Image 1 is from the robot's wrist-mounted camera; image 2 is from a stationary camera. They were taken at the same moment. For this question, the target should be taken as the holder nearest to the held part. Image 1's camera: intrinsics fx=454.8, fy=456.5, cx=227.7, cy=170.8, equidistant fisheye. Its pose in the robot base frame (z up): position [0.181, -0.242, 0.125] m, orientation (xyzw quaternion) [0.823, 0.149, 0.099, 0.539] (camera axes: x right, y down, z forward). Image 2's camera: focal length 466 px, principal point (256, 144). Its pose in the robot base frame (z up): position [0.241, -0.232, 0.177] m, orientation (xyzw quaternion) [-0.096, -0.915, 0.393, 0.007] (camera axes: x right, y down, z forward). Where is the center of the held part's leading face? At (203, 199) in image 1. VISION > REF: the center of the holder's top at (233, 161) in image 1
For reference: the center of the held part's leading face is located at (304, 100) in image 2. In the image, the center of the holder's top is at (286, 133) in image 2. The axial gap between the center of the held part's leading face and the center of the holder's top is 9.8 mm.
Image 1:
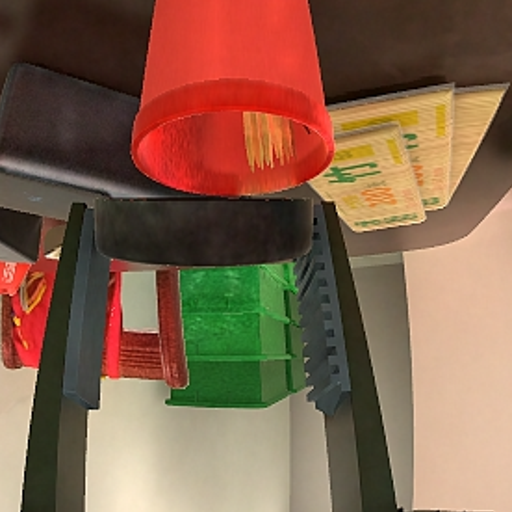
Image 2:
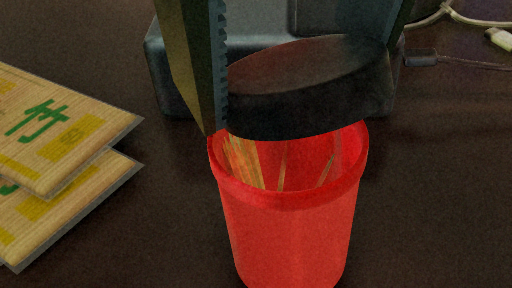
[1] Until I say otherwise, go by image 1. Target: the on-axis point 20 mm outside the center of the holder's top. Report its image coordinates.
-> (233, 239)

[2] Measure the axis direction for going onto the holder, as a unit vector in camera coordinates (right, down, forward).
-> [0.00, -0.92, 0.40]

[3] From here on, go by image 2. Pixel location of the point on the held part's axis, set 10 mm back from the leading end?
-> (298, 69)

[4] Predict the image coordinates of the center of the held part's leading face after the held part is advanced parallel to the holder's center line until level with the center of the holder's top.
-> (304, 124)

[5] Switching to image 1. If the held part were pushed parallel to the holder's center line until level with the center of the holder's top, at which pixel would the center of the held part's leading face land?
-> (204, 162)

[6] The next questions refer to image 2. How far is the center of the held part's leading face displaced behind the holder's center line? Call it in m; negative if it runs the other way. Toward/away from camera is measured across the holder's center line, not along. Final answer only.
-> 0.0044

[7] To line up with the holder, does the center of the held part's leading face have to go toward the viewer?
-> yes

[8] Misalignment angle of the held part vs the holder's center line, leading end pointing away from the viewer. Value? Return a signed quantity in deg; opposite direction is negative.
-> -17

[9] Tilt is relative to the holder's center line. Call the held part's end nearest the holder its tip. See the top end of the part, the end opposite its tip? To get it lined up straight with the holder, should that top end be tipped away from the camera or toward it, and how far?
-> Toward the camera, 17 degrees.

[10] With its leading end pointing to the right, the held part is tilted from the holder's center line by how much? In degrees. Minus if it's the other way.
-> 11

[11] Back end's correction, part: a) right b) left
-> a
